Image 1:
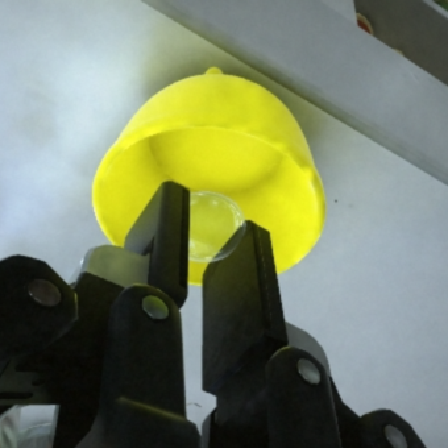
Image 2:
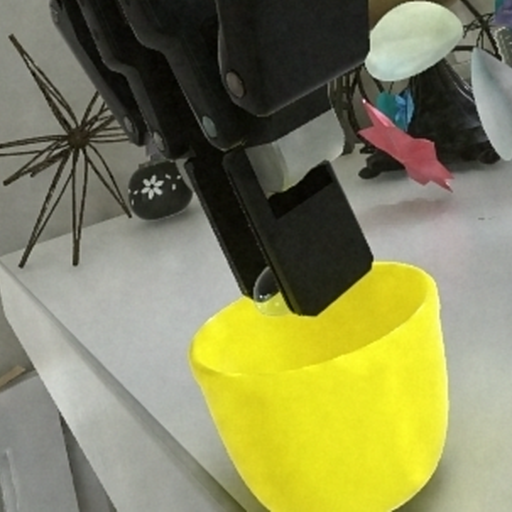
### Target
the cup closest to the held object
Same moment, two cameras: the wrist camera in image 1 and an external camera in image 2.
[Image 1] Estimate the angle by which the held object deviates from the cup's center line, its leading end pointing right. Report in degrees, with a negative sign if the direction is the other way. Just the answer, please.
-5
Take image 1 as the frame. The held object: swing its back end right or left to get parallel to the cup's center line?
left
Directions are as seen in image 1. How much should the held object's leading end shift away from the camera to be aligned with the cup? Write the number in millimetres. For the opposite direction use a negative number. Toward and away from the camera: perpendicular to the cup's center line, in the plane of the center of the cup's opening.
4
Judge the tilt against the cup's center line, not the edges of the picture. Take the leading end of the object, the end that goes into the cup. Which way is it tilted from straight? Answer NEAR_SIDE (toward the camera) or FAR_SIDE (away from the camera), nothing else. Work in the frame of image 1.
FAR_SIDE
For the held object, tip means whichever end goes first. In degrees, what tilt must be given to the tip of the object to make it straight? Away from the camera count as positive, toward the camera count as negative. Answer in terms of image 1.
-10°
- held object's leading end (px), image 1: [204, 220]
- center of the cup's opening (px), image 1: [205, 216]
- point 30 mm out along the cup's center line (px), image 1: [191, 315]
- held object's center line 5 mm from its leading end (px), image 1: [204, 233]
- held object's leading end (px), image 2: [297, 295]
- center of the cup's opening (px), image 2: [310, 309]
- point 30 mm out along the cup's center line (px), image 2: [276, 182]
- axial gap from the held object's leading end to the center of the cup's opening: 5 mm
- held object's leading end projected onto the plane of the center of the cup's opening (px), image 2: [303, 316]
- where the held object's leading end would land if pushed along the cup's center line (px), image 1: [206, 206]
